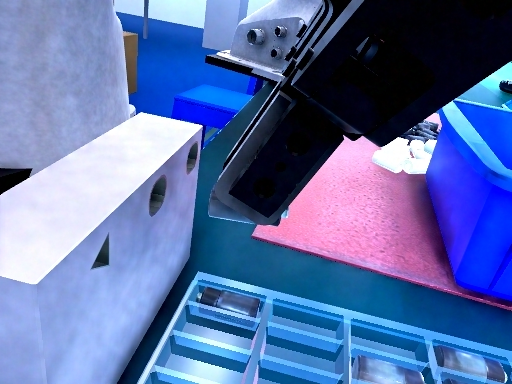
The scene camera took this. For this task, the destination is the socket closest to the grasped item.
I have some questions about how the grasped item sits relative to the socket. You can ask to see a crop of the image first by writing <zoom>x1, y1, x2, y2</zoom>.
<zoom>120, 90, 320, 290</zoom>
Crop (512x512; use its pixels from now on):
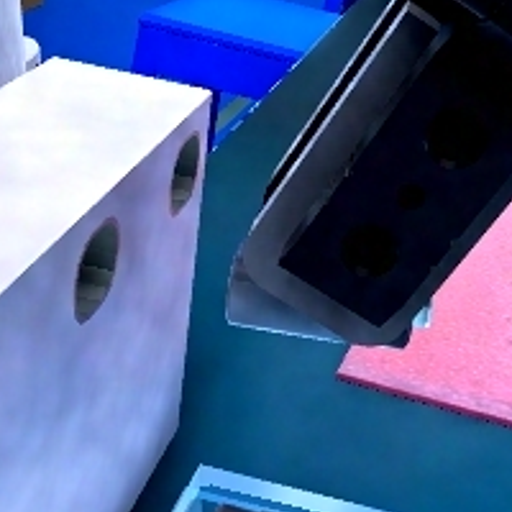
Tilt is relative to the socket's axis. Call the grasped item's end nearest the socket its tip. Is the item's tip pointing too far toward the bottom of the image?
Yes
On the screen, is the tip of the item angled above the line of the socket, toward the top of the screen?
No
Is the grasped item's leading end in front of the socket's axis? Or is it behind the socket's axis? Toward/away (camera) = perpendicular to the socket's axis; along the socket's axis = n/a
Behind
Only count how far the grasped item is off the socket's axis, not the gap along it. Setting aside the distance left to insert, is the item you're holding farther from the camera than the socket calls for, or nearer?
Farther
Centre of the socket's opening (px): (97, 269)
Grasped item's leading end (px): (234, 279)
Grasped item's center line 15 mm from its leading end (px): (345, 297)
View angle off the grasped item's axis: 83°
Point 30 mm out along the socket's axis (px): (317, 320)
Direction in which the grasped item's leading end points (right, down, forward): [-0.99, -0.16, 0.02]
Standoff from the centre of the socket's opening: 17.7 mm
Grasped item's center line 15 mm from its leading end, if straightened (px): (344, 304)
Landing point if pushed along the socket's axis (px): (106, 250)
